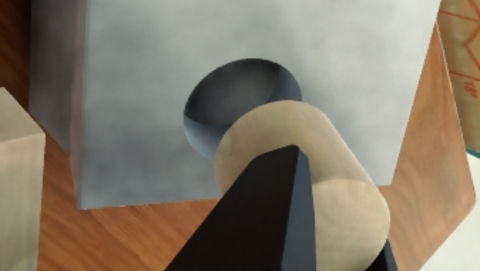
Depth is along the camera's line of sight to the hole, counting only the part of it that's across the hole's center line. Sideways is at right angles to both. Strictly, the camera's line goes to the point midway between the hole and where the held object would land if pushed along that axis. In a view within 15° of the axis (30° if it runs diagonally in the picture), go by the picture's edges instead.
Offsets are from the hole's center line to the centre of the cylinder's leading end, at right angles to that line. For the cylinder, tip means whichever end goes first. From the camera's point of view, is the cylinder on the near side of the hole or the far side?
The far side.
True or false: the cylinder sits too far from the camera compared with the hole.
True
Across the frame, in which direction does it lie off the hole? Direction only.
right
